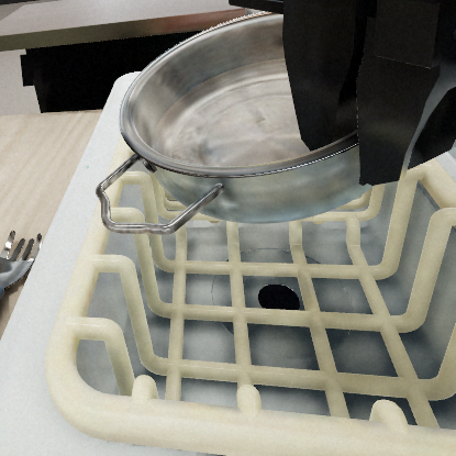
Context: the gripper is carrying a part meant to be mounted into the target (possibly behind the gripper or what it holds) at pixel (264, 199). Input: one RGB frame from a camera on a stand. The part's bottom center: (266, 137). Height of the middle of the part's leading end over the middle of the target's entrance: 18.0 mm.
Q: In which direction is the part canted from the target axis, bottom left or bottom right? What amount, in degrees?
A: Right, 11 degrees
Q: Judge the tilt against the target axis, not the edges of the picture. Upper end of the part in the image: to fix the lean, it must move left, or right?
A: right
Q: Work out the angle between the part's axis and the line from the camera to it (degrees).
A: 51 degrees
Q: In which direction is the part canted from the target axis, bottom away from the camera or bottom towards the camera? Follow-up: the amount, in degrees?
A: Away, 10 degrees
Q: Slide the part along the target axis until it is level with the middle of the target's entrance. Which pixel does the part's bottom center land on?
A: (266, 176)
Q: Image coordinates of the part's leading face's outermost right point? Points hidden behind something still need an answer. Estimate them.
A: (397, 122)
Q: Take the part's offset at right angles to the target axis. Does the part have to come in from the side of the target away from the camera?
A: Yes
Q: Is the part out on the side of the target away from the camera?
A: Yes
